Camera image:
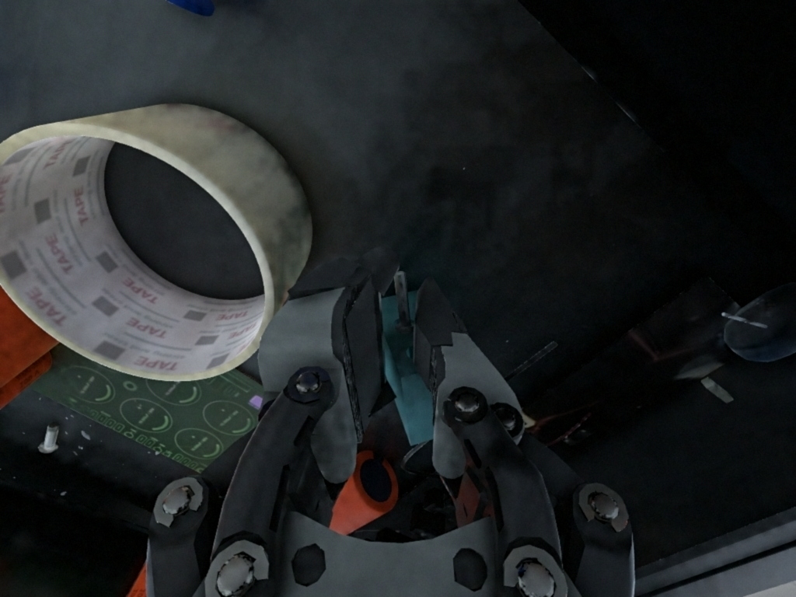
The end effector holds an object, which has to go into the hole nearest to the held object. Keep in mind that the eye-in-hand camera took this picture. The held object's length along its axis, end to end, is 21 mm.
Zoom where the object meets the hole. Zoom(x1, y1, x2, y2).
zoom(340, 250, 480, 390)
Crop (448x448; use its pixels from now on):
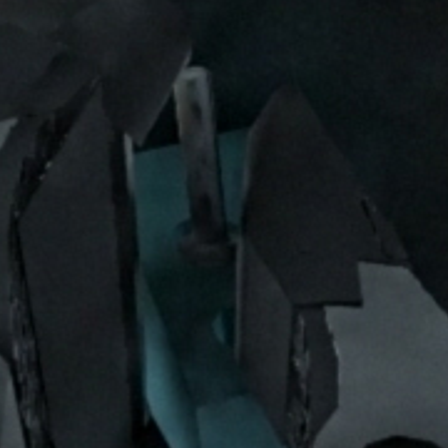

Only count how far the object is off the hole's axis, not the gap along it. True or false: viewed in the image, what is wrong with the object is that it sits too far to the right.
False

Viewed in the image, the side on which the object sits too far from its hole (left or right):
Left

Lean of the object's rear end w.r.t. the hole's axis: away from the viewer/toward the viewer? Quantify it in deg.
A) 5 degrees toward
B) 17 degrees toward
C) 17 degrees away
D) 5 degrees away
C

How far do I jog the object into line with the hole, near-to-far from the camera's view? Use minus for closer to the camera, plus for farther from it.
-5 mm
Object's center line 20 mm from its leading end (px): (192, 79)
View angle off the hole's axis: 50 degrees
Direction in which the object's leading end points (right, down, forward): [0.11, 0.96, 0.24]
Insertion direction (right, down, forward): [0.11, 0.85, 0.52]
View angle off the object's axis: 71 degrees
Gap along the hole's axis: 7 mm
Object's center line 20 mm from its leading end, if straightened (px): (192, 99)
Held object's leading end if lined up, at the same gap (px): (248, 278)
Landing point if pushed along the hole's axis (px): (218, 304)
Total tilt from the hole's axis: 17 degrees
